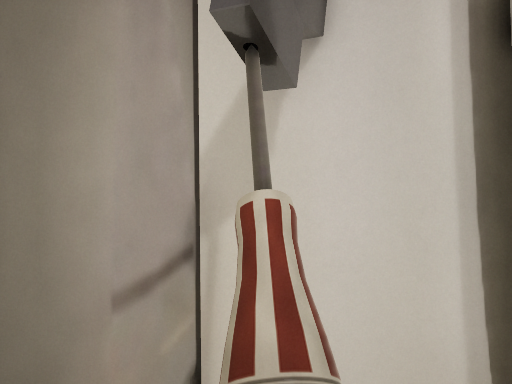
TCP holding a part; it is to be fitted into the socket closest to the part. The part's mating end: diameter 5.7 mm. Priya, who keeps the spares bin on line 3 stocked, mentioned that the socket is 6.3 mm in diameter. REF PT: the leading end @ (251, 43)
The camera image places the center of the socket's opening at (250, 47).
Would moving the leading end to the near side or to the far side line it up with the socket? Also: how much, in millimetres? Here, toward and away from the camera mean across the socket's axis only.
3.3 mm to the far side

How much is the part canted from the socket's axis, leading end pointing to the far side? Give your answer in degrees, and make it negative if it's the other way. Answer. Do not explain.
18

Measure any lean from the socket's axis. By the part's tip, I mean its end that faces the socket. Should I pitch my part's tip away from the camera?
No.

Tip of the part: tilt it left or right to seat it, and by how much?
Right by 8°

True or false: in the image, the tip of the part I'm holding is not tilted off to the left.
False

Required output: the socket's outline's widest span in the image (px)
15

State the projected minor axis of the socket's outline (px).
9

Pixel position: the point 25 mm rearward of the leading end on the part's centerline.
(254, 85)

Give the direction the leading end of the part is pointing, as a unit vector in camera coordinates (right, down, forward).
[-0.05, -0.81, 0.59]

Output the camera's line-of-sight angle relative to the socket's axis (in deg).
54

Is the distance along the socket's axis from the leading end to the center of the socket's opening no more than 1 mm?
Yes

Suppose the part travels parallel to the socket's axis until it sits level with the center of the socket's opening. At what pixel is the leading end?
(251, 42)
